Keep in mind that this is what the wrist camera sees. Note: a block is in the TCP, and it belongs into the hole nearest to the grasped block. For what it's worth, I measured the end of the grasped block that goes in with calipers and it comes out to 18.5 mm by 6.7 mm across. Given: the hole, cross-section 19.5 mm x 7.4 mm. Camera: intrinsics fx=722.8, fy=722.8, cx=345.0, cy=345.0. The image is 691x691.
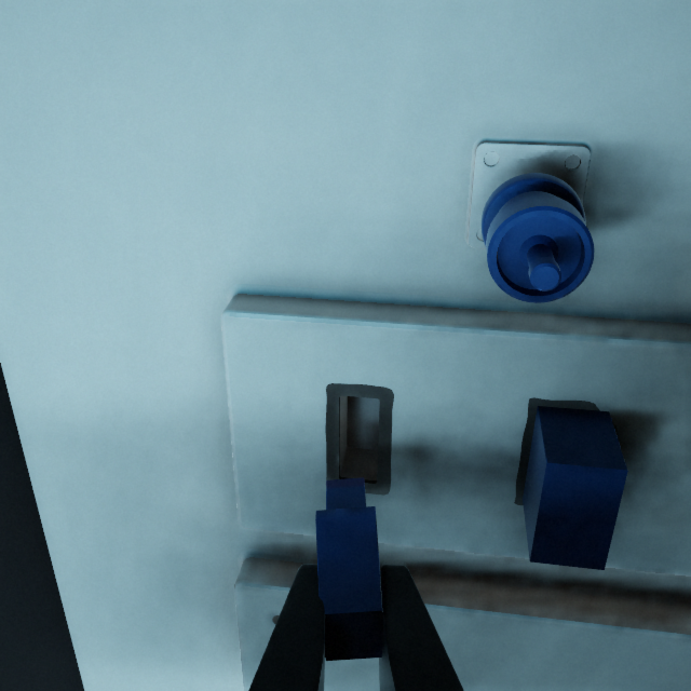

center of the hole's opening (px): (358, 441)
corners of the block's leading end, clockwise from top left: (326, 480), (364, 477), (370, 557), (335, 560)
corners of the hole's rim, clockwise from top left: (338, 395), (380, 398), (377, 484), (339, 480)
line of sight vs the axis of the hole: 36.6°
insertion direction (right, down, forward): [0.14, -0.47, 0.87]
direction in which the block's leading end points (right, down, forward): [-0.02, -0.45, 0.89]
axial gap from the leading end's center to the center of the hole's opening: 10.2 mm
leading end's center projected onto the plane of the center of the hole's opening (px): (356, 483)
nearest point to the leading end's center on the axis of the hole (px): (351, 475)
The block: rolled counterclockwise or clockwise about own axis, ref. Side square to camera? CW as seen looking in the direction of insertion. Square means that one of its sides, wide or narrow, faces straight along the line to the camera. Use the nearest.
counterclockwise
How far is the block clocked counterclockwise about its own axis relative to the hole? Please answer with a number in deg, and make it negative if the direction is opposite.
4.7
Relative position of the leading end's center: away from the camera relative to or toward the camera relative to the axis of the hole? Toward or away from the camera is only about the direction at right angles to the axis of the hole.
away
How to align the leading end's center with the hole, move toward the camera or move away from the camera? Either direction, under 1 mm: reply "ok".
toward
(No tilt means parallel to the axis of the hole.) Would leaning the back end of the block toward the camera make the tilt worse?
Yes
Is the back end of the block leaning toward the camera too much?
Yes
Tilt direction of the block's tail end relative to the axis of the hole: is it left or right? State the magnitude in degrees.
right, 8.9°
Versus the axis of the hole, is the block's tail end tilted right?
yes
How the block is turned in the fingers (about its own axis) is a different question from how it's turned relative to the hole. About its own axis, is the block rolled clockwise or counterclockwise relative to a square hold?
counterclockwise
